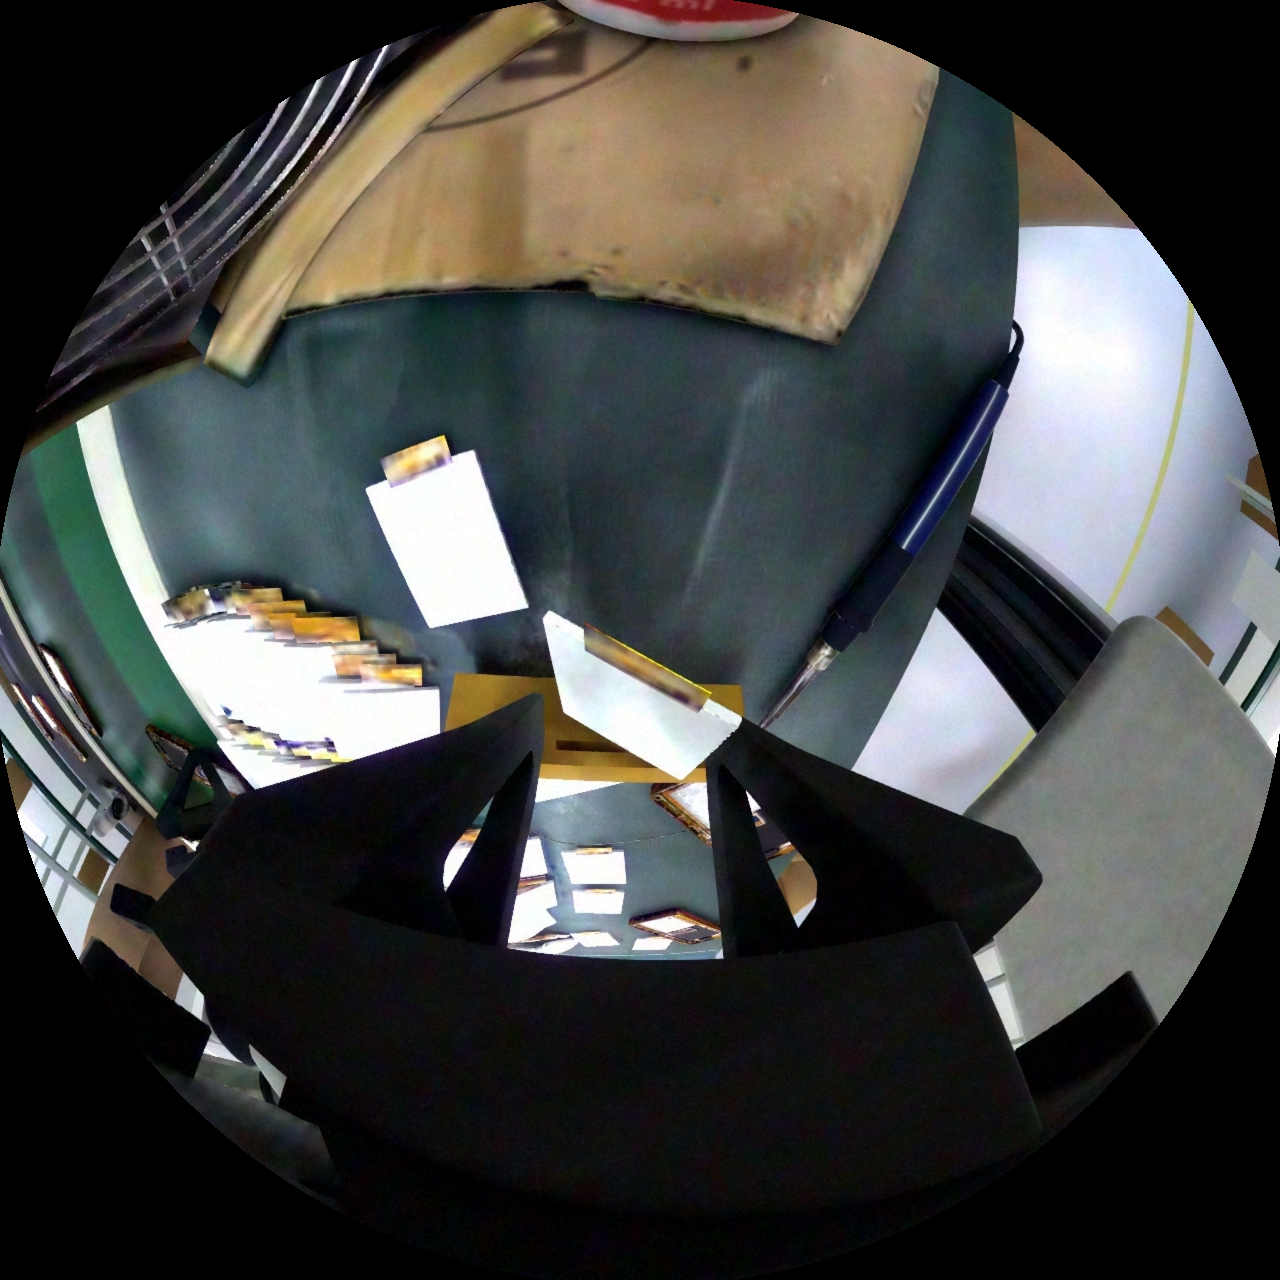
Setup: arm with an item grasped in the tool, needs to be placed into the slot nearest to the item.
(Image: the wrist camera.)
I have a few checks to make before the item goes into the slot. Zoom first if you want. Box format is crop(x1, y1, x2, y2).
crop(470, 540, 740, 810)
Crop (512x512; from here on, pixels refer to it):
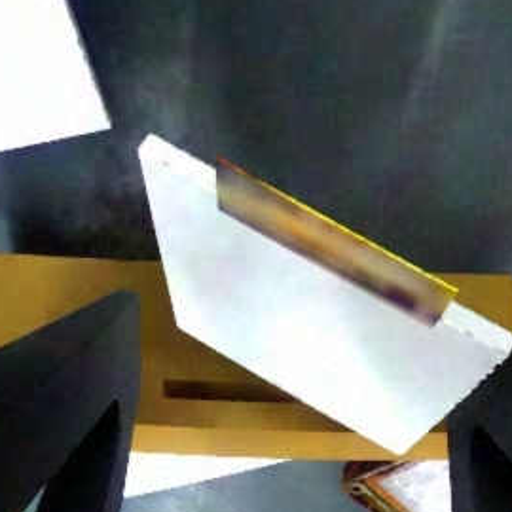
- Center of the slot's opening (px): [287, 393]
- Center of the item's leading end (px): [290, 386]
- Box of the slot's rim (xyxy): [161, 379, 410, 405]
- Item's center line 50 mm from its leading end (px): [317, 278]
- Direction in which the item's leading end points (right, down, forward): [-0.09, 0.44, 0.89]
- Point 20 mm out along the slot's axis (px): [295, 352]
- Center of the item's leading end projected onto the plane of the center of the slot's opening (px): [286, 404]
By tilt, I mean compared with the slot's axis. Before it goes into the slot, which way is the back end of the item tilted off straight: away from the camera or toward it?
The back end is tilted 6° toward the camera.
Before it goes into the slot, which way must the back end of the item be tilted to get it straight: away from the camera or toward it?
The back end must be tilted 6° away from the camera.
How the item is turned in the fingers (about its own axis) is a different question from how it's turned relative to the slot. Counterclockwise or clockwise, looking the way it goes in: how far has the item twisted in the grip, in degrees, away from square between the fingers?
clockwise, 27 degrees
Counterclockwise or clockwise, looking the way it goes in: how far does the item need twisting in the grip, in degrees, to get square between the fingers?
counterclockwise, 27 degrees
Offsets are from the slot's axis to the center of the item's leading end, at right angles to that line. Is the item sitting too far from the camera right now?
No
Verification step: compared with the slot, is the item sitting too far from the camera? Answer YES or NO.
NO
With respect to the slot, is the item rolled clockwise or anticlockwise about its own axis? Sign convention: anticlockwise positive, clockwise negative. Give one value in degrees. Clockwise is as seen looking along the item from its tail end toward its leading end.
-30
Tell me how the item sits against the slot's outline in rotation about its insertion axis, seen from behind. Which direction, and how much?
Clockwise, 30 degrees
